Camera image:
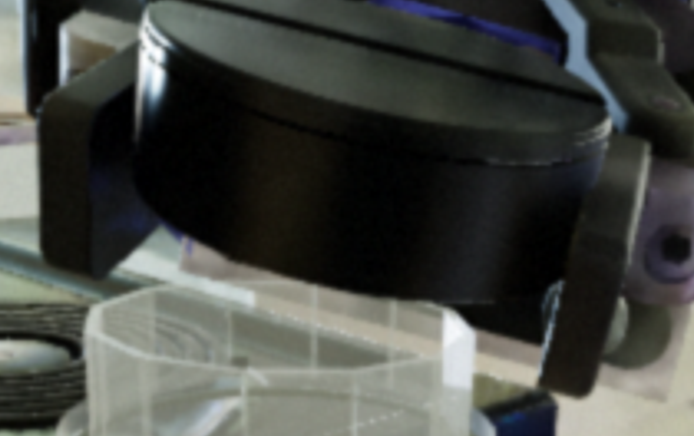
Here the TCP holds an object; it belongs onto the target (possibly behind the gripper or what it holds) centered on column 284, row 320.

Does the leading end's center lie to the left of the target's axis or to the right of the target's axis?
Right
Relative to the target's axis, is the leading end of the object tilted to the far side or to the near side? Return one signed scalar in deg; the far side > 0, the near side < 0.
+11
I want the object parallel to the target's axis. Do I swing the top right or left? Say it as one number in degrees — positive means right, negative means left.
-7
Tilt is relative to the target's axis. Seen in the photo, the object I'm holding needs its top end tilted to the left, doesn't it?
Yes
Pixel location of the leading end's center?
x=362, y=209
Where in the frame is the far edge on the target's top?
x=289, y=280
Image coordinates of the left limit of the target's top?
x=82, y=313
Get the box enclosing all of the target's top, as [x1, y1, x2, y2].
[84, 280, 475, 373]
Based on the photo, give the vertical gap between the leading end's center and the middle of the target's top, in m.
0.0147
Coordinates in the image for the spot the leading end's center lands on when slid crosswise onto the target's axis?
x=284, y=204
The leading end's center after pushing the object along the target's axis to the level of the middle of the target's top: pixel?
x=360, y=323
